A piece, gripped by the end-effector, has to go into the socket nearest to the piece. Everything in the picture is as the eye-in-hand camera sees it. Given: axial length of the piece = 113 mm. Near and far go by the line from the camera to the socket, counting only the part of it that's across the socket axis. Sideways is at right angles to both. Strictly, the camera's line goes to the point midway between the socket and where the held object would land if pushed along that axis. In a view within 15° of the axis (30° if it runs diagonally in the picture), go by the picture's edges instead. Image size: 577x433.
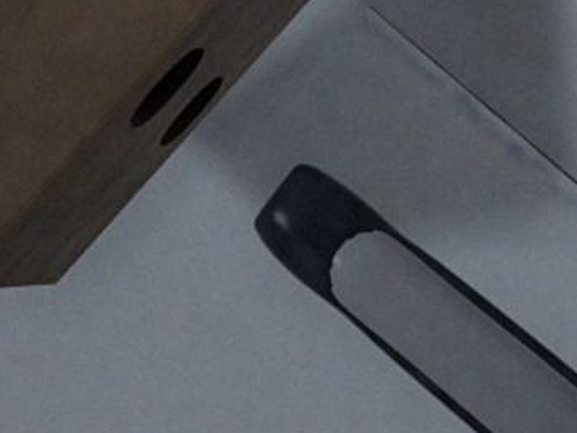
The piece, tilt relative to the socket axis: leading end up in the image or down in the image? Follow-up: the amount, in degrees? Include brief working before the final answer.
Leading end at (275, 192)
30 mm back along its center line: (510, 389)
If it were straight, that would be at (502, 405)
The difference has a component of 17.7 px up in the image
At about 10.38 px/mm, that's 17.7 / 10.38 = 1.7 mm
Its rear end leans asin(1.7 / 30) = 3° that way, so its leading end points down in the image
Final answer: 3 degrees down

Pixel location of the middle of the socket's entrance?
(167, 87)

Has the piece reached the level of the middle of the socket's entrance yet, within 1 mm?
No

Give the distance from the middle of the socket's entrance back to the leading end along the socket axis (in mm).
16.4

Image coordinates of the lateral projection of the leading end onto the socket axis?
(276, 190)

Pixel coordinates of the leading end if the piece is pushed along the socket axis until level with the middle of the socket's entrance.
(166, 89)
